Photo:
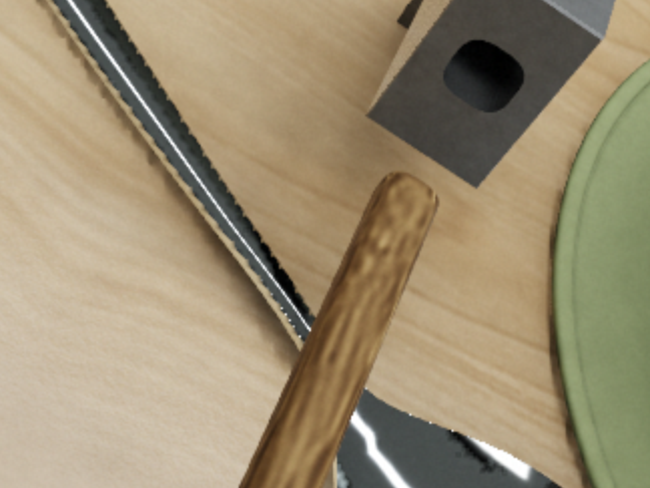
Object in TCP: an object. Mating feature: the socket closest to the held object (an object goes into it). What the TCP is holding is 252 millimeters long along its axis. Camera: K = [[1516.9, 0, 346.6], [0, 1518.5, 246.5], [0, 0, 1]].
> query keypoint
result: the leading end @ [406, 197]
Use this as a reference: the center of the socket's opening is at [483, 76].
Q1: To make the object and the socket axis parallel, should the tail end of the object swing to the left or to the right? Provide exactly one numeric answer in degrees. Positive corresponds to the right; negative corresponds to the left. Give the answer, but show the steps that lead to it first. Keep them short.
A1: Leading end at [406, 197]
30 mm back along its center line: [335, 360]
If it were straight, that would be at [336, 362]
The difference has a component of 1.7 px to the left
At about 9.89 px/mm, that's 1.7 / 9.89 = 0.2 mm
Its tail end leans asin(0.2 / 30) = 0° that way
So: 0

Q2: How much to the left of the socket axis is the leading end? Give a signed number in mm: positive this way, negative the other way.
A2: +3.1

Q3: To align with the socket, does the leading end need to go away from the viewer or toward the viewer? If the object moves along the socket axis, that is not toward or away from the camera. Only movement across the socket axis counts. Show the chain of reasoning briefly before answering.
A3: Leading end at [406, 197], socket at [483, 76]
Gap along the axis ≈ 25.7 mm
Pushed straight in, it lands at [452, 87]
Its miss has a component of 21.7 px away from the viewer
Scale that way ≈ 6.64 px/mm
Offset = 21.7 / 6.64 = 3.3 mm
So: Toward

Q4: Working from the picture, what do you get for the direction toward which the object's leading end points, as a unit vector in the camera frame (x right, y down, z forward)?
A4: [0.27, -0.57, 0.77]

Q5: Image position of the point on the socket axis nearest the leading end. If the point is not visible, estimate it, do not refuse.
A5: [439, 186]

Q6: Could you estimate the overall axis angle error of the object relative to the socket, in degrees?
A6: 1
